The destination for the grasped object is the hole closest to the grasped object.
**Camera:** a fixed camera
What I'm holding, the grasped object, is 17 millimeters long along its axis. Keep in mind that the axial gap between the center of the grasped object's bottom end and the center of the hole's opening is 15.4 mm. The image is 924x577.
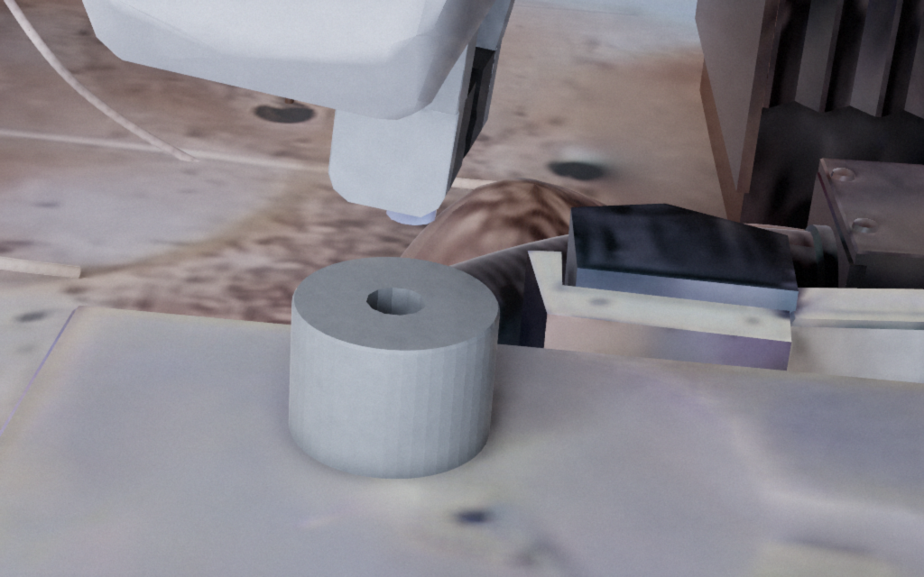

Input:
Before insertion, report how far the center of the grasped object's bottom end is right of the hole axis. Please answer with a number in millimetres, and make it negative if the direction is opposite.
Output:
+1.6
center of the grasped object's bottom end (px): (411, 214)
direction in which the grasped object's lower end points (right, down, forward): [-0.10, 0.88, 0.46]
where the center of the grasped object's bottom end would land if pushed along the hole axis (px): (406, 299)
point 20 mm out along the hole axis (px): (402, 188)
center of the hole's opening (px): (396, 301)
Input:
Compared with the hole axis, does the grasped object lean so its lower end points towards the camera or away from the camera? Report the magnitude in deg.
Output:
1° away
